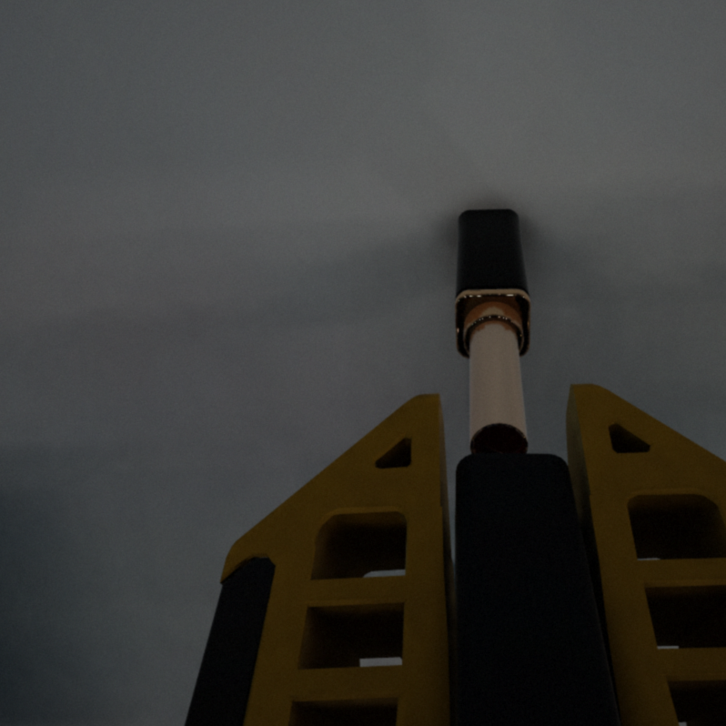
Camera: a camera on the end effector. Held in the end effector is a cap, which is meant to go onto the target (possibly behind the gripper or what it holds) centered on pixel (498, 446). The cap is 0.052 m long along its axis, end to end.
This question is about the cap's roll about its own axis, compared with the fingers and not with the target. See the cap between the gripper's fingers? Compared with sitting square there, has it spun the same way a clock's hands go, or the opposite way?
It has spun the same way as a clock's hands, by 3.9°.
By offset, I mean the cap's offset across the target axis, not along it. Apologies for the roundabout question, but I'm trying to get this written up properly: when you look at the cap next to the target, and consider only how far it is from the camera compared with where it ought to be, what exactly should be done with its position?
Move it farther from the camera
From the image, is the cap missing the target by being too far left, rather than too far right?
No
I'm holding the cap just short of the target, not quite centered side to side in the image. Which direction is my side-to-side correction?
Leftward.
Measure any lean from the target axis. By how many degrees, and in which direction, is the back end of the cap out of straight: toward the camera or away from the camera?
2.4°, toward the camera
